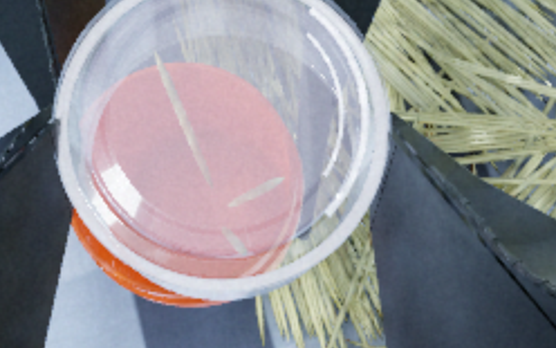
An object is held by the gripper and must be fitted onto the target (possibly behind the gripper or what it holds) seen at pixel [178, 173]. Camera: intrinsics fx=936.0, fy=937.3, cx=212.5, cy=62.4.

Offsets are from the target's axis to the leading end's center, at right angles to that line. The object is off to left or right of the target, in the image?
Right

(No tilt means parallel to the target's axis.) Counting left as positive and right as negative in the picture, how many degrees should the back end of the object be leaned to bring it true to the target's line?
5°

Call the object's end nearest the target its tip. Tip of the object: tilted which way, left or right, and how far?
5° to the left
